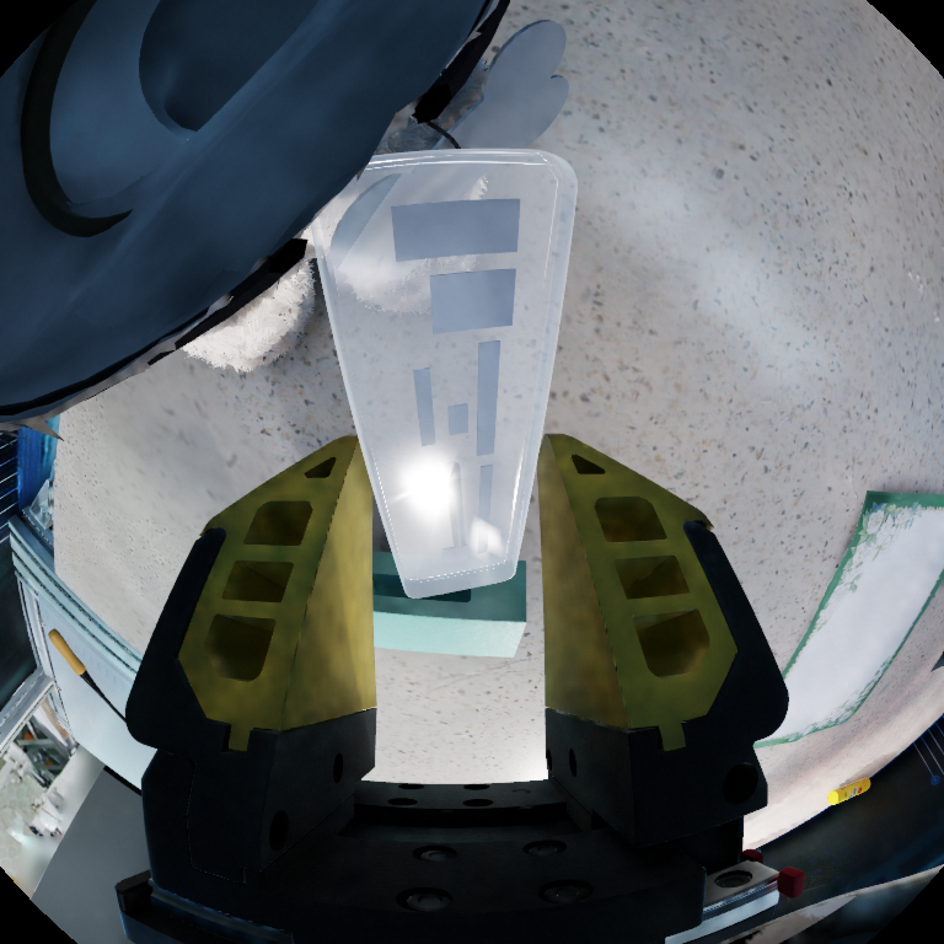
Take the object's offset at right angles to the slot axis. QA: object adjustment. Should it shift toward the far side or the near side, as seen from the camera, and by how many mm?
Far side, 3.9 mm
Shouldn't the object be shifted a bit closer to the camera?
No
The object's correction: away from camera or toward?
Away from the camera.
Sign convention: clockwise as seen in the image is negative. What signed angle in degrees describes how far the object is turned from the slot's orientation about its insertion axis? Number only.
16
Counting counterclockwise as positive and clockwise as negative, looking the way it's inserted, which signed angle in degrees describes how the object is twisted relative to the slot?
16°
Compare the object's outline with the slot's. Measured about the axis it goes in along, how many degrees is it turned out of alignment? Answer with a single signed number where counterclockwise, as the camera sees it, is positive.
+16 degrees
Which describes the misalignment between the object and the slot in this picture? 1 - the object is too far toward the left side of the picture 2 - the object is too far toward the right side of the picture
2
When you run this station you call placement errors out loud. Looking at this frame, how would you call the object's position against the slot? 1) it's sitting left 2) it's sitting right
2
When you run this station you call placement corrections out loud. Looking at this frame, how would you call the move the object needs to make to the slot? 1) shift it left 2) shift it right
1
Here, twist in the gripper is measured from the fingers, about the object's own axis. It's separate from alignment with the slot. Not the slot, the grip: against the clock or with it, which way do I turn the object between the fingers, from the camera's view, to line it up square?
with
